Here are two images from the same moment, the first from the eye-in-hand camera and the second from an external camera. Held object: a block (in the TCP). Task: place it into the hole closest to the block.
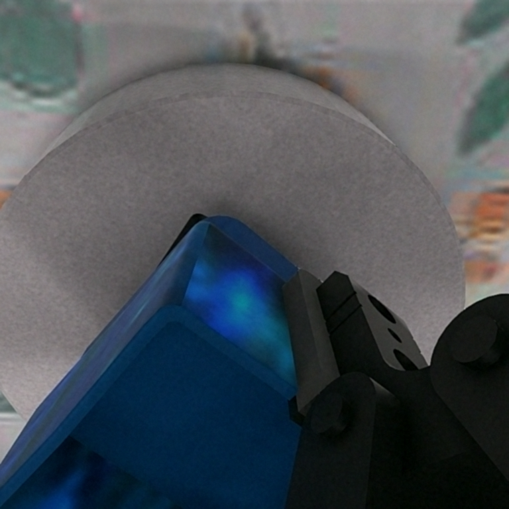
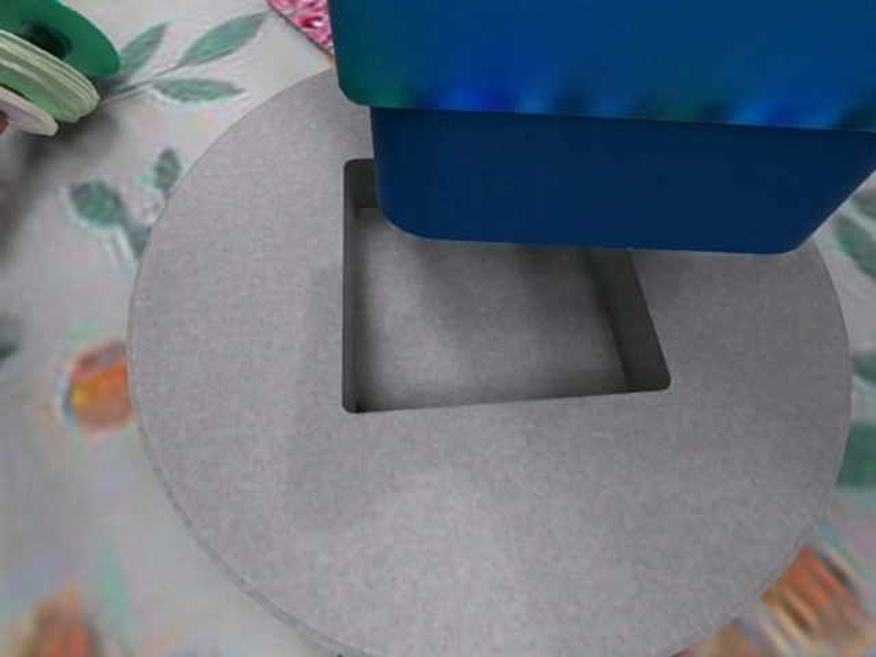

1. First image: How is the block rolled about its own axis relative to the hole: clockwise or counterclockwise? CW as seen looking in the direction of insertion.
clockwise
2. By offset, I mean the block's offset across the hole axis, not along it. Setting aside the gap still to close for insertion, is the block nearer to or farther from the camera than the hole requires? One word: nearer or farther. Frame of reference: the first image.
nearer
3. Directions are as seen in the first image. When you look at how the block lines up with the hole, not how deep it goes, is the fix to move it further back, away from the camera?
Yes
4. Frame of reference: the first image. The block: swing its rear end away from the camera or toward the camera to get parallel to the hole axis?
away
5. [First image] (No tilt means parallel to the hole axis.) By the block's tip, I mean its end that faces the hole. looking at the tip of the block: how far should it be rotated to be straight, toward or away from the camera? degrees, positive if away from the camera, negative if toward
-7.2°
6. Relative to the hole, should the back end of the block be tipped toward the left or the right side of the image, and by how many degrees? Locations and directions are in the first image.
Toward the right side, 6.5 degrees
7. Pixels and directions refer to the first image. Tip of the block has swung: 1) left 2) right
2
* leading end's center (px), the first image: x=232, y=361
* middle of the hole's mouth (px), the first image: x=230, y=336
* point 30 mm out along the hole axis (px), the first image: x=235, y=408
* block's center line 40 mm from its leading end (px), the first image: x=217, y=486
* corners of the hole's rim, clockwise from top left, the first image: x=196, y=208, x=370, y=308, x=256, y=436, x=90, y=365
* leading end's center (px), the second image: x=569, y=120
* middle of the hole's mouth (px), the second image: x=489, y=259
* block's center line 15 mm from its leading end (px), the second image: x=600, y=15
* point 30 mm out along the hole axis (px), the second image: x=514, y=146
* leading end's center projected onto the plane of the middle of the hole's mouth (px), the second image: x=532, y=226
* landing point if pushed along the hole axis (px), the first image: x=227, y=299
